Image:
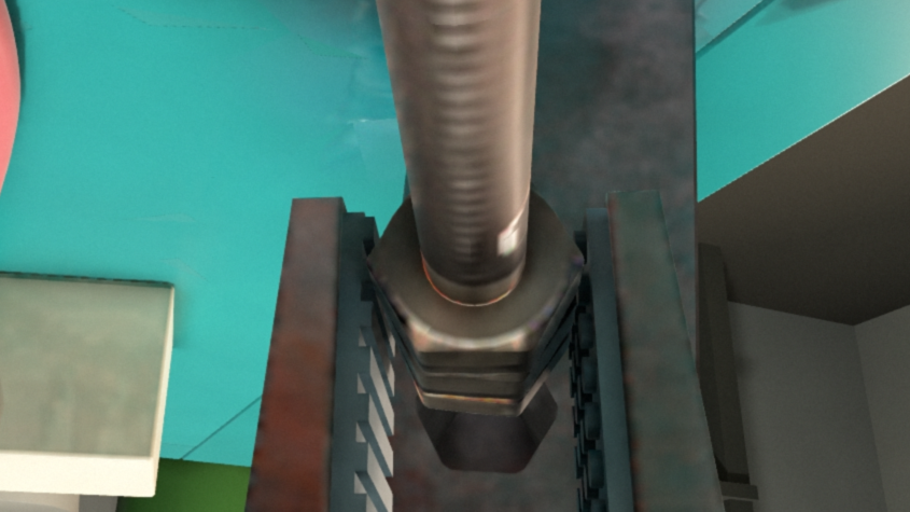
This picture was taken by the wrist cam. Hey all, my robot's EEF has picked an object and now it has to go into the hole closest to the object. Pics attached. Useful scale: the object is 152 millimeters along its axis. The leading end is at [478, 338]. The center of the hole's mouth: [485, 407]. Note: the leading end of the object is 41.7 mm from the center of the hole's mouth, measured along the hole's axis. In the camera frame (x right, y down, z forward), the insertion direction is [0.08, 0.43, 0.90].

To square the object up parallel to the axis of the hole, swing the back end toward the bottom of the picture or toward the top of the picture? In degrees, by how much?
Up, 1°

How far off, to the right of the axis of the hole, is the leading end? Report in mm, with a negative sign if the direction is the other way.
-0.6

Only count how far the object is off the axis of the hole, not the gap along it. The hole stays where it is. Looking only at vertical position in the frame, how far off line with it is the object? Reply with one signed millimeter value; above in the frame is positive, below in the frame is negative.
-3.4 mm

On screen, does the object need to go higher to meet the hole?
Yes

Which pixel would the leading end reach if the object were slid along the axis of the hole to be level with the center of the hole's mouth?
[482, 430]

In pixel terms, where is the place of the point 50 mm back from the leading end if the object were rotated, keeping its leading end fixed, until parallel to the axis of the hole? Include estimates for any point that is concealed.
[469, 88]
